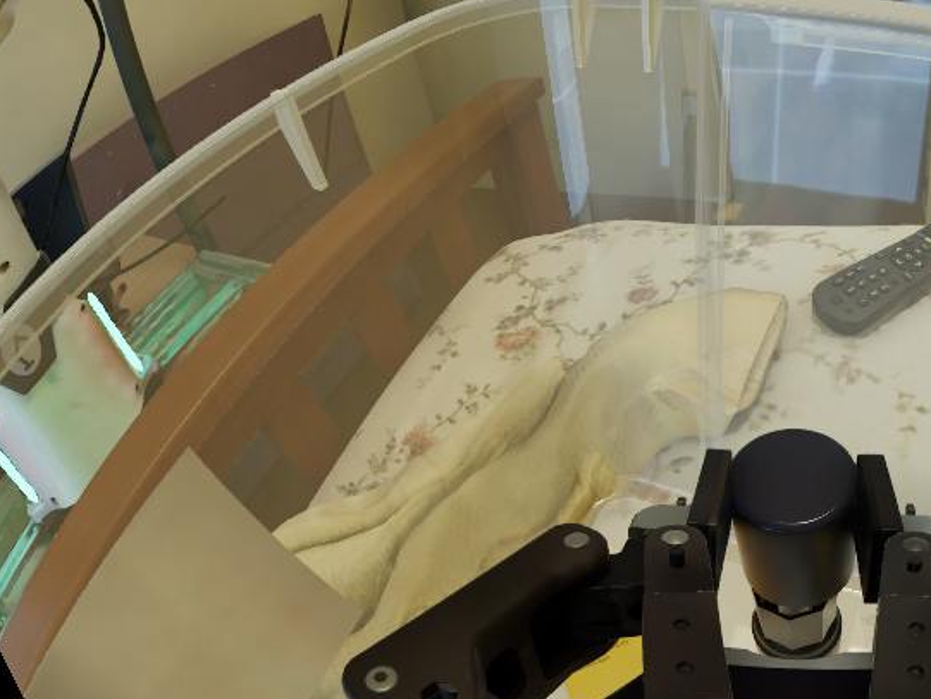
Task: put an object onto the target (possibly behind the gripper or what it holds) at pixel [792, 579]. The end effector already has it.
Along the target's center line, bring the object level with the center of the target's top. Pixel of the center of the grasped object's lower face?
(799, 574)

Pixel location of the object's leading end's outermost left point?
(742, 561)

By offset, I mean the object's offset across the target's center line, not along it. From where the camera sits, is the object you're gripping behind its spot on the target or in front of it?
Behind

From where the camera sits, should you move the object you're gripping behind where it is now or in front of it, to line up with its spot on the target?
In front

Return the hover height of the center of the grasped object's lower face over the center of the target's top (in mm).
12.7 mm

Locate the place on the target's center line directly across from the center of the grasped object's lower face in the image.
(791, 563)

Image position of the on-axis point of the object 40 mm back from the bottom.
(792, 483)

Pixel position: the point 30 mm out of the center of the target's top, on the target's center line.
(789, 538)

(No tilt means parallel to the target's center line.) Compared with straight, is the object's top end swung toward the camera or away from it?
The top end is swung away from the camera.

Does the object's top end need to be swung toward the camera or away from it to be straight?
The top end needs to be swung toward the camera.
